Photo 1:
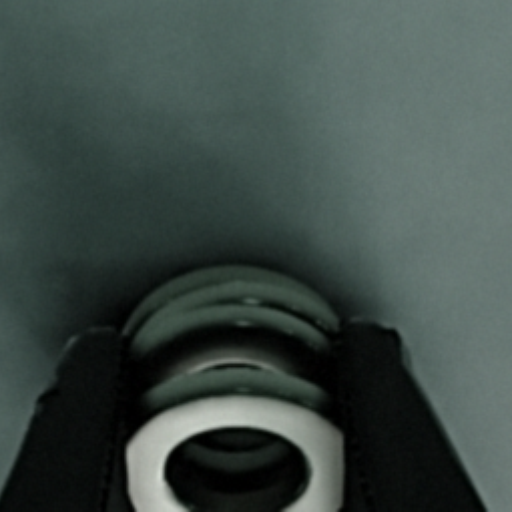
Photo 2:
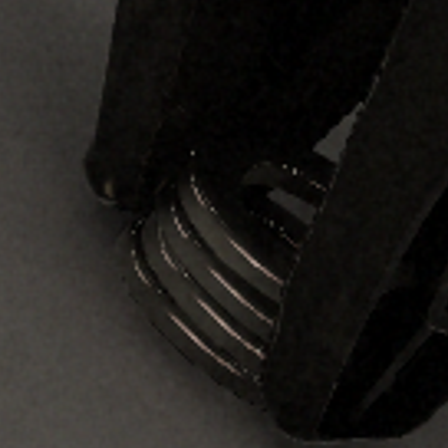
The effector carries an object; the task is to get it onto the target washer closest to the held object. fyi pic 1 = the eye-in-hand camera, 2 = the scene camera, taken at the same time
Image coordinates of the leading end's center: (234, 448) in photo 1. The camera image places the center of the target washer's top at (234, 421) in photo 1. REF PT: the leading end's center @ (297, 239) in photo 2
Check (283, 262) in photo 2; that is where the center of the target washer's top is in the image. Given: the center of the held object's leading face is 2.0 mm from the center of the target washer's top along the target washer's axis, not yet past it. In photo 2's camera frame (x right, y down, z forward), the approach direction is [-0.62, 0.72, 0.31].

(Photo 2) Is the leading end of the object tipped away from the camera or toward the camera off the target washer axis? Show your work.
If it were straight, the object would be seen about 70° from end-on
It's seen about 63° from end-on
Its tail end leans 70 - 63 = 7° toward the camera, so its leading end points away from the camera
So: away
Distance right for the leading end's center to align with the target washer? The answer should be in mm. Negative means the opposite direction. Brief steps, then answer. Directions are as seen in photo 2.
Leading end at (297, 239), target washer at (283, 262)
Gap along the axis ≈ 2.0 mm
Pushed straight on, it lands at (279, 260)
Its miss has a component of 4.2 px left
Scale that way ≈ 14.47 px/mm
Offset = 4.2 / 14.47 = 0.3 mm
So: 0.3
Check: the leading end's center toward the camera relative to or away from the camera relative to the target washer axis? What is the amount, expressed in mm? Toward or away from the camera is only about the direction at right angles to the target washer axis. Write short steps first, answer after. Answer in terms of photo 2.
Photo 2: leading end at (297, 239), target washer at (283, 262)
Photo 1: leading end at (234, 448), target washer at (234, 421)
Let g be the gap along the axis, d the offset away from photo 2's camera, and s the offset to the right in photo 2
s ≈ -0.3 mm
In photo 2 it looks 1.8 mm out along the axis: 0.94 g + 0.34 d = 1.8
In photo 1 it looks 1.8 mm out along the axis: 0.75 g - 0.57 d - 0.34 s = 1.8
Solving: g = 2.0 mm, d = -0.3 mm
So: toward, 0.3 mm
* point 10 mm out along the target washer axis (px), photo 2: (371, 157)
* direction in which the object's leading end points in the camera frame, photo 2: [-0.54, 0.72, 0.44]
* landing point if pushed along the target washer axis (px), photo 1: (234, 425)
